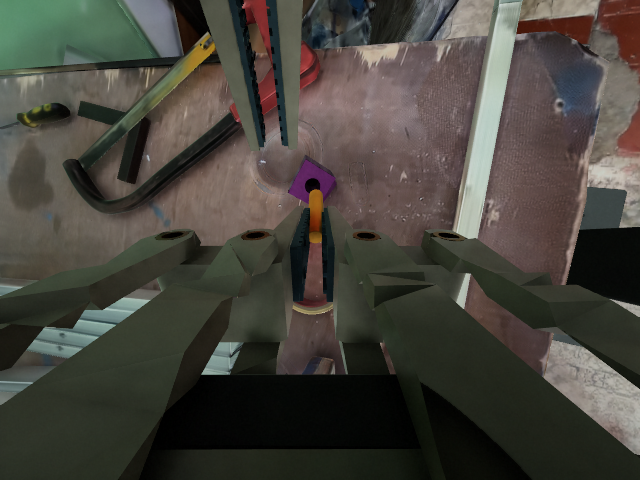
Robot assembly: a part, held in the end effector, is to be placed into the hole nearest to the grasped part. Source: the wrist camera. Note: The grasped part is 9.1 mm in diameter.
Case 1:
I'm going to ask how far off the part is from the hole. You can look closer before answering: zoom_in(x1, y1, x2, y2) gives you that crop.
zoom_in(250, 130, 350, 230)
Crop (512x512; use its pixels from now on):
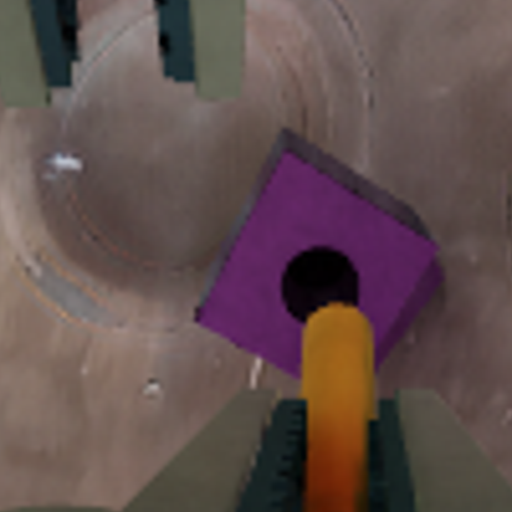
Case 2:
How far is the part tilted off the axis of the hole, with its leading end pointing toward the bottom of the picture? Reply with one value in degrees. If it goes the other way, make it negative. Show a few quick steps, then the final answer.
Leading end at [338, 325]
30 mm back along its center line: [336, 466]
If it were straight, that would be at [353, 402]
The difference has a component of 67.0 px toward the bottom of the picture
At about 8.65 px/mm, that's 67.0 / 8.65 = 7.7 mm
Its tail end leans asin(7.7 / 30) = 15° that way, so its leading end points toward the top of the picture
So: -15
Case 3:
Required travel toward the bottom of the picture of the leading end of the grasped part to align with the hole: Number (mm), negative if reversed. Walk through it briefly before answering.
Leading end at [338, 325], hole at [320, 288]
Gap along the axis ≈ 29.3 mm
Pushed straight in, it lands at [328, 275]
Its miss has a component of 12.4 px toward the top of the picture
Scale that way ≈ 6.33 px/mm
Offset = 12.4 / 6.33 = 2.0 mm
So: 2.0
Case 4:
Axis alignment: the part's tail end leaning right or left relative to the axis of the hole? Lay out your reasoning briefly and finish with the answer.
Leading end at [338, 325]
30 mm back along its center line: [336, 466]
If it were straight, that would be at [353, 402]
The difference has a component of 17.6 px left
At about 9.22 px/mm, that's 17.6 / 9.22 = 1.9 mm
Its tail end leans asin(1.9 / 30) = 4° that way, so its leading end points right
So: Left
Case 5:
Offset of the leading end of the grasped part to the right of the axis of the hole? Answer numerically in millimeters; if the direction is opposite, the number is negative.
1.3
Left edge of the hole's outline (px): [280, 288]
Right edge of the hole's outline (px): [360, 287]
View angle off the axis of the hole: 13 deg
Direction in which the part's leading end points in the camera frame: [-0.01, -0.70, 0.71]
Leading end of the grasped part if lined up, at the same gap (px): [328, 340]
